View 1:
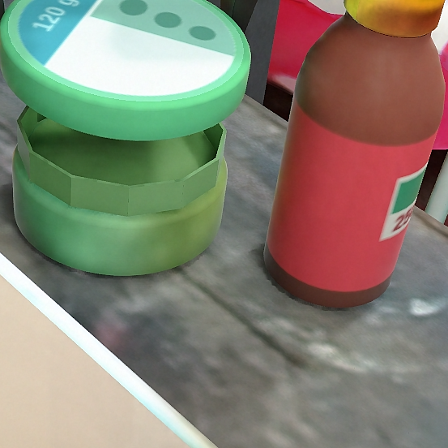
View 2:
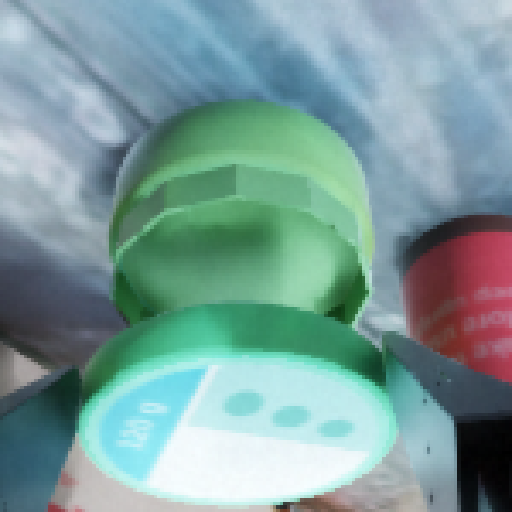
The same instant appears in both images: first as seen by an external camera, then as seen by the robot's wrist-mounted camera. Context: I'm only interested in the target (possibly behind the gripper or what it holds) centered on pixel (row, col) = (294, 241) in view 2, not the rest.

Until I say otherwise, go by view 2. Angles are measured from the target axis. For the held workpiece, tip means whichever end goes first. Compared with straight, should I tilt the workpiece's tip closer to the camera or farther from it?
Farther from the camera.

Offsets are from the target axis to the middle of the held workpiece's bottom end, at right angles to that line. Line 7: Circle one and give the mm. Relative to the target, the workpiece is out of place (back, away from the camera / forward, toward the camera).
Back, away from the camera, 8.2 mm

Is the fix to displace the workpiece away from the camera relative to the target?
No
